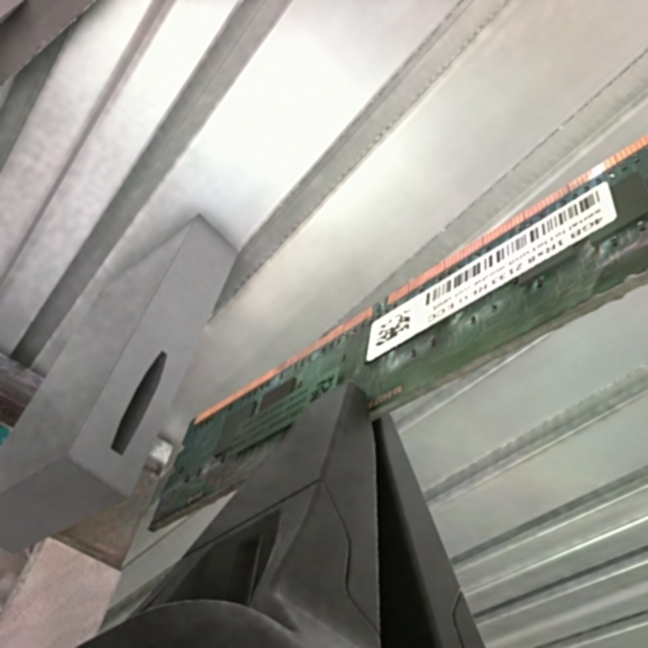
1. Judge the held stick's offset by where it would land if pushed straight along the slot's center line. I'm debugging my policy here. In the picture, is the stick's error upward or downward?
Downward

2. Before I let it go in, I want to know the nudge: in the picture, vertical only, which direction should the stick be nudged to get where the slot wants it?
Up

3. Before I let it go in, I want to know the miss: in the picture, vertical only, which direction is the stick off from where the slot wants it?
Down

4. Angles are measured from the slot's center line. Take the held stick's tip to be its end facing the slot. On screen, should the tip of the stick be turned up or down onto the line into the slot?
up

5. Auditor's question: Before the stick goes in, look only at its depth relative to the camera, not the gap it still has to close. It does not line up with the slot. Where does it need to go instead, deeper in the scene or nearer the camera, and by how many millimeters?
Deeper in the scene, 6 mm

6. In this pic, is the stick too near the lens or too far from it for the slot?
Too near
